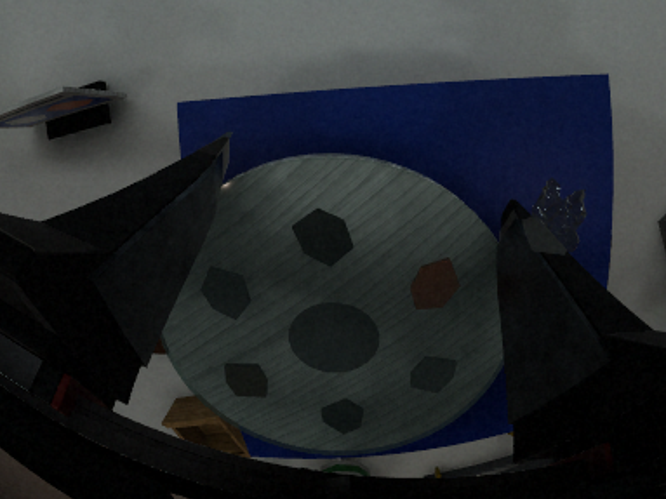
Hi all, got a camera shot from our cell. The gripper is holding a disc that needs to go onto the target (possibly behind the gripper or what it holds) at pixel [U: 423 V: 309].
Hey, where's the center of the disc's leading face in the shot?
x=334, y=329
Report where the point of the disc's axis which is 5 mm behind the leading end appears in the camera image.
x=334, y=337
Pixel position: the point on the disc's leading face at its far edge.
x=362, y=439
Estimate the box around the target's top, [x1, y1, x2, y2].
[175, 72, 609, 457]
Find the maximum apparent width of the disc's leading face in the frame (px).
344
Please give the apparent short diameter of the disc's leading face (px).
286
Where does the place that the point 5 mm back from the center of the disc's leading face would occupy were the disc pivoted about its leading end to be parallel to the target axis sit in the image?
x=333, y=337
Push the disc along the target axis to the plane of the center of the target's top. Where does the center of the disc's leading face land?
x=335, y=313
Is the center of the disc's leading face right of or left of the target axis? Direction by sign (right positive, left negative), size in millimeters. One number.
-32.6
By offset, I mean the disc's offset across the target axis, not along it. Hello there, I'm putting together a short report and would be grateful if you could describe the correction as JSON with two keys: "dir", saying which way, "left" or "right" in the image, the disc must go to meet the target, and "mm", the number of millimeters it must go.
{"dir": "right", "mm": 32.6}
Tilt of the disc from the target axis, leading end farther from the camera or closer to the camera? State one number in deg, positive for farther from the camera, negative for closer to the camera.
-3
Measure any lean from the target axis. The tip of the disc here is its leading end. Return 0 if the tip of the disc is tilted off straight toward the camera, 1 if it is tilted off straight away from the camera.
0
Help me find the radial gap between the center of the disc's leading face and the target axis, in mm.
32.9
